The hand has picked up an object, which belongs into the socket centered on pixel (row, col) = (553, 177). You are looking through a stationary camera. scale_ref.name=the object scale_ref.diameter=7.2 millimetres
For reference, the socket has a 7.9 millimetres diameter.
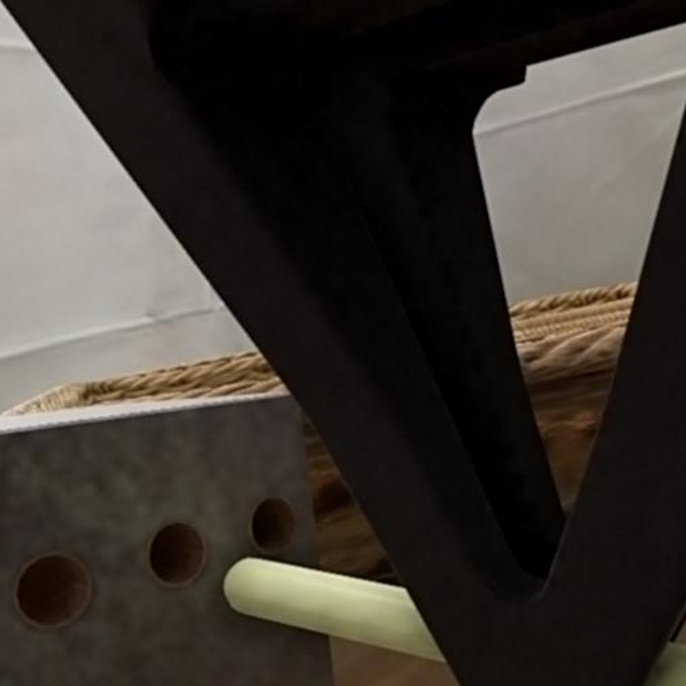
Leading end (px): [237, 582]
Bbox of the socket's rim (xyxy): [148, 522, 203, 584]
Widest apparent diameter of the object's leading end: 50 px
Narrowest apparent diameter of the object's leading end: 36 px
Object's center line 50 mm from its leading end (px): [601, 664]
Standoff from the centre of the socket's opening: 3 mm
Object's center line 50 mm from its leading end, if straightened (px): [580, 654]
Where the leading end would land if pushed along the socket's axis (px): [224, 580]

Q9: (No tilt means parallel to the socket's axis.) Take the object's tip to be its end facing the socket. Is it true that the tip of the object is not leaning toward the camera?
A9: No

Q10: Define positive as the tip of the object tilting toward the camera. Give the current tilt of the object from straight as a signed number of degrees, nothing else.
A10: 6

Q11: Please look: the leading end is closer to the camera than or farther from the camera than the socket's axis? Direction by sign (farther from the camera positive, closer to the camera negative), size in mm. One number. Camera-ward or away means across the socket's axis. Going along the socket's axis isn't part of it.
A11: 8

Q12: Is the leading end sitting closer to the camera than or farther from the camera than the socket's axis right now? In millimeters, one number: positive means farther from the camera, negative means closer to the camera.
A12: 8

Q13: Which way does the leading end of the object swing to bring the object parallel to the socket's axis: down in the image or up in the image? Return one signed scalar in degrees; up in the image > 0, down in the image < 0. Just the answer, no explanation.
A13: -1

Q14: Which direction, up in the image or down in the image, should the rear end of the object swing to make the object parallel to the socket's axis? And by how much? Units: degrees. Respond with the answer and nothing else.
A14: Up, 1°
